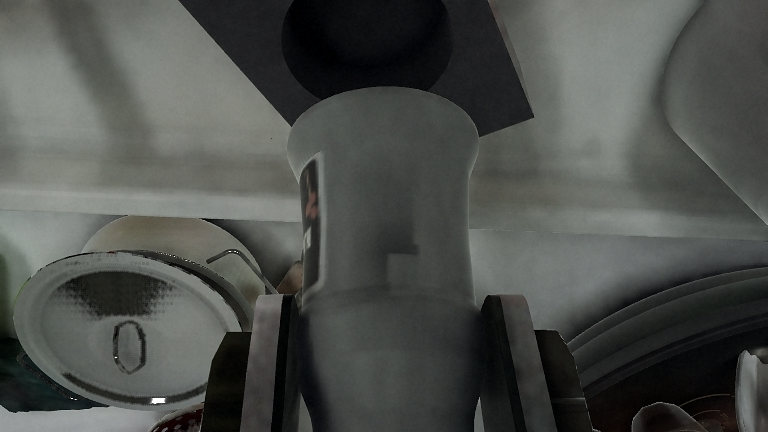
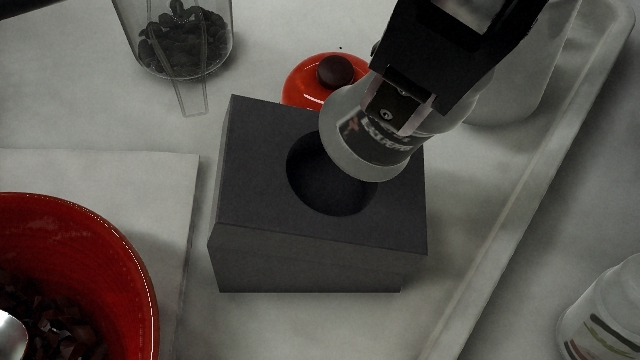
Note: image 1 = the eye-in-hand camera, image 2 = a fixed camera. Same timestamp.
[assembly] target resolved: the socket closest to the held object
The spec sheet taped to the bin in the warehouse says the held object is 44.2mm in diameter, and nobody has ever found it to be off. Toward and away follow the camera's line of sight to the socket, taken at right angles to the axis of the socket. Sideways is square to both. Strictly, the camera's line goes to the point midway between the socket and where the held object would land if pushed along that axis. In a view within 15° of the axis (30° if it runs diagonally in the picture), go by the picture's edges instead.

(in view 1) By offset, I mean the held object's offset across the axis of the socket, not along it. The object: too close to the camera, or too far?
Too far

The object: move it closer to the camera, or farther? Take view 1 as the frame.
Closer

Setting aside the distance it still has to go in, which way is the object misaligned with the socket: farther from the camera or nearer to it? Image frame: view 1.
Farther

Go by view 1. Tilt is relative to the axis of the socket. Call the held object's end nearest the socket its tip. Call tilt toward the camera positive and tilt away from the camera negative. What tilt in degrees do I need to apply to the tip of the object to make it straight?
-10°

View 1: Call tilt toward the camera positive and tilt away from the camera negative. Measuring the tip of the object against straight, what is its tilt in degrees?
+10°

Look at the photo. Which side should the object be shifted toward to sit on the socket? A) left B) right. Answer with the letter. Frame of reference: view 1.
A

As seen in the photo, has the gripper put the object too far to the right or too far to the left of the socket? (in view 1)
It has put it too far to the right.

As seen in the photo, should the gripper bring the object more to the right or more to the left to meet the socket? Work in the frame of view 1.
It should bring it more to the left.
